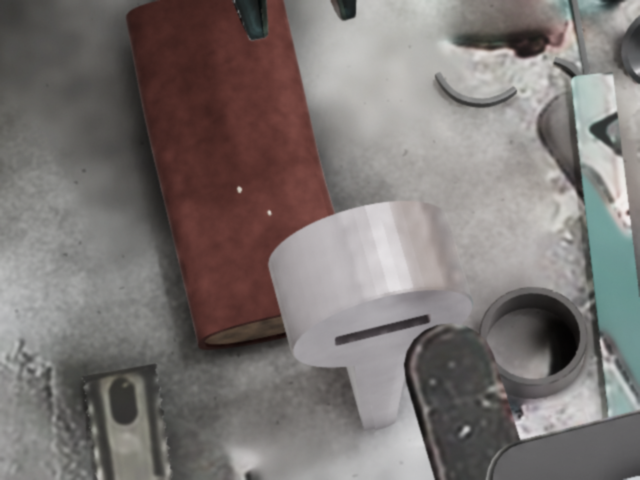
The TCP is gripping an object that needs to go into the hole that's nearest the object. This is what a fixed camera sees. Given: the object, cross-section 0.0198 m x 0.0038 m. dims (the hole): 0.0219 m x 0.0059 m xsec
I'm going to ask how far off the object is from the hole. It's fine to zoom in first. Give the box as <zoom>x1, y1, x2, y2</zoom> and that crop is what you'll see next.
<zoom>300, 160, 600, 460</zoom>
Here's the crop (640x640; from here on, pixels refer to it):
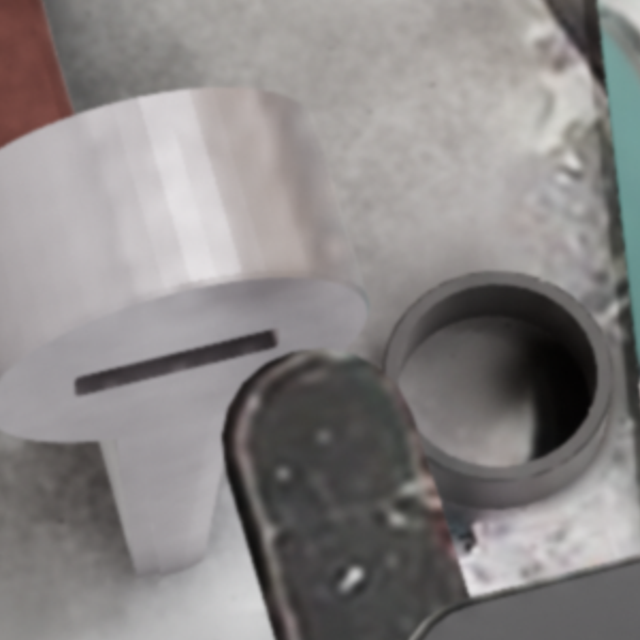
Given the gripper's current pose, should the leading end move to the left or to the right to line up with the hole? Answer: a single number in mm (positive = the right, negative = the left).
-12
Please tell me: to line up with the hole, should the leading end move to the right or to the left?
left
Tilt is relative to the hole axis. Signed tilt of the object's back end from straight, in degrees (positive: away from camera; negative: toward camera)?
-2°
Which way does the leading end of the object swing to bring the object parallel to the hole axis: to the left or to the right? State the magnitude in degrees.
0°
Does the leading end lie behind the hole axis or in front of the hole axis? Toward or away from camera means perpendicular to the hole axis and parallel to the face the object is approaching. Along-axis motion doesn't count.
in front
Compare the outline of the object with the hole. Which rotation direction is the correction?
Clockwise
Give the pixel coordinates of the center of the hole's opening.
(177, 362)
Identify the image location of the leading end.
(292, 356)
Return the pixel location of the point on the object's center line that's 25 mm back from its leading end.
(360, 579)
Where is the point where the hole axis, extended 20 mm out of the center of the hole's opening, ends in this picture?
(227, 540)
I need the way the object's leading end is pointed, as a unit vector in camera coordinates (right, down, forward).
[-0.25, -0.88, 0.40]
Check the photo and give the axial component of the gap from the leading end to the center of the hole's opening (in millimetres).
4 mm
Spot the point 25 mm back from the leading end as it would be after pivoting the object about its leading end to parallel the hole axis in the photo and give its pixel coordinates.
(359, 582)
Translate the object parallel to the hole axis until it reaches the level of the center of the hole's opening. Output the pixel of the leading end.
(282, 322)
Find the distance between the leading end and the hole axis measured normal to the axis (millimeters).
12 mm
